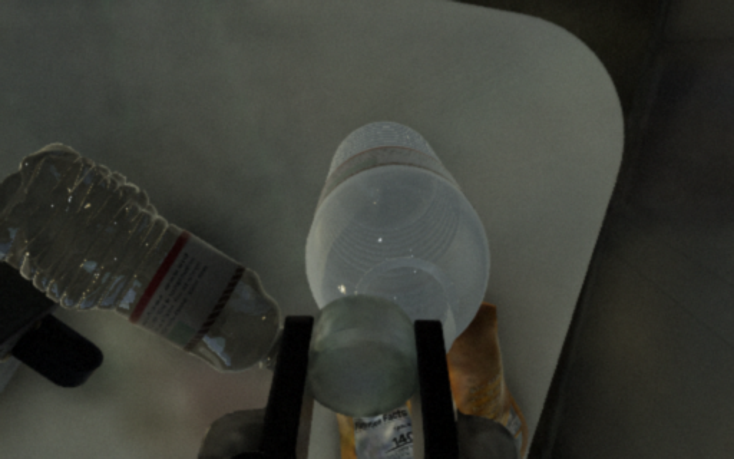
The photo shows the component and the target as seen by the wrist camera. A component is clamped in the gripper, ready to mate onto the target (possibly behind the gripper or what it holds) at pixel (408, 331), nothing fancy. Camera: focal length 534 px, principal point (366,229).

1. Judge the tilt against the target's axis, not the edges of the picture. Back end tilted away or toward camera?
away

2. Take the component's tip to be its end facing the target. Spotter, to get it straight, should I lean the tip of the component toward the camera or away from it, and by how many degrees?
Away from the camera, 9°

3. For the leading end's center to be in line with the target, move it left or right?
Right

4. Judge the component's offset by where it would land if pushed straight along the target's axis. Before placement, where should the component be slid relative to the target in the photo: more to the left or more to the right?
It should be slid more to the right.

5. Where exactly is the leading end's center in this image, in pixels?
(361,339)

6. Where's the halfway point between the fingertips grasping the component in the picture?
(362,344)

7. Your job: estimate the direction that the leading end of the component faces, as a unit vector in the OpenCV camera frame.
[-0.01, -0.46, 0.89]

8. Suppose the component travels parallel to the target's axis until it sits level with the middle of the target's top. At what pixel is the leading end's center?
(361,331)

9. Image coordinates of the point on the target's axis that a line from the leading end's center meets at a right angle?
(410,339)

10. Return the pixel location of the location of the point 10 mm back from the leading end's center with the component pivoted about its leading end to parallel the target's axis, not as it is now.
(361,360)

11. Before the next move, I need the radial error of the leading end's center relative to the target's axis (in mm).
12.1
